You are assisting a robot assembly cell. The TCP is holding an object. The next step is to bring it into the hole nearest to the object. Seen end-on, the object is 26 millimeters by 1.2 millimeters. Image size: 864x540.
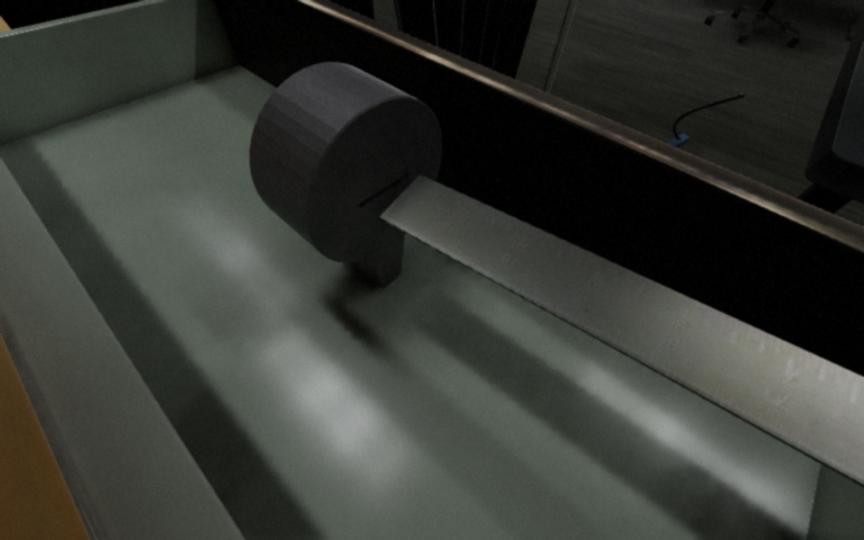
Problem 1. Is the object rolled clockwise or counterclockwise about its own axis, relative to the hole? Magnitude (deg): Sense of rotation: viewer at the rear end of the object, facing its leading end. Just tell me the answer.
counterclockwise, 11.3°
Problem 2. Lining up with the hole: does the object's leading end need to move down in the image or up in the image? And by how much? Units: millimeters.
down, 2 mm
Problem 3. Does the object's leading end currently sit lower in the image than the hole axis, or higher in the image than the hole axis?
higher
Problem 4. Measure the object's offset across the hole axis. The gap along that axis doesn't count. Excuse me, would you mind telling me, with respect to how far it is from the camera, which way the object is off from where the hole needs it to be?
Too near the camera
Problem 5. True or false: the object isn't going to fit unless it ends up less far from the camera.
False
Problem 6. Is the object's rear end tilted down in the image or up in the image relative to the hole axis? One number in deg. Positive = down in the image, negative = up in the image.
-6.2
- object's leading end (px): [400, 195]
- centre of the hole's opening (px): [384, 190]
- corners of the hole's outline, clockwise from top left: [358, 203], [407, 173], [408, 177], [359, 208]
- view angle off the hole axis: 54.0°
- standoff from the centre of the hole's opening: 9 mm
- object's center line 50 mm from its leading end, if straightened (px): [502, 265]
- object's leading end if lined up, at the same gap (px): [399, 200]
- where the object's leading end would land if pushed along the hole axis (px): [385, 185]
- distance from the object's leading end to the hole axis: 2 mm
